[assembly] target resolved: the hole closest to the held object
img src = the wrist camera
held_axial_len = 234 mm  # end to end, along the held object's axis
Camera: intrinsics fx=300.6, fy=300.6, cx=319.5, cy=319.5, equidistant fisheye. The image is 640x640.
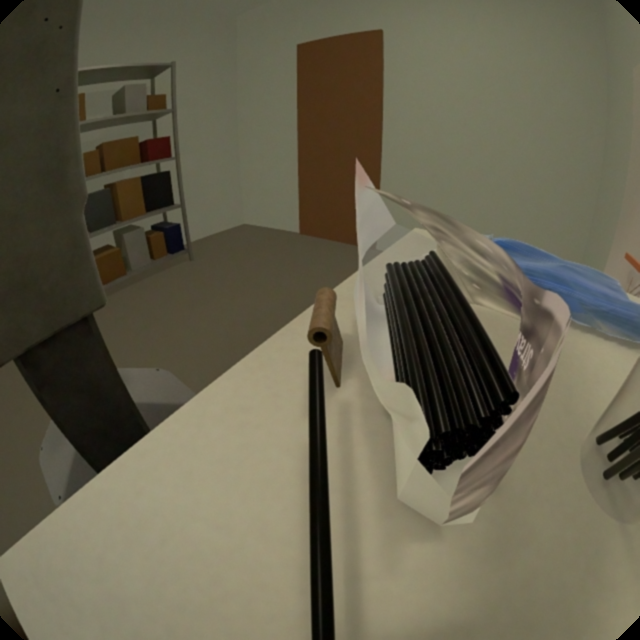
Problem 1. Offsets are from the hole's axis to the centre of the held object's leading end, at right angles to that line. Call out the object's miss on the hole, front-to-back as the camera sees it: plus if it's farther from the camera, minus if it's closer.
-4.8 mm
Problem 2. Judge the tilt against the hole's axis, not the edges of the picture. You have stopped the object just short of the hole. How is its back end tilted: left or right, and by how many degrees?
Right, 8°
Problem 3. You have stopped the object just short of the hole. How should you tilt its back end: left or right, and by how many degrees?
Left, 8°
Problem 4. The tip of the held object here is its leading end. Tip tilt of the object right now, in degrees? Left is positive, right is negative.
+8°
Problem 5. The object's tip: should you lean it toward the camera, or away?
away
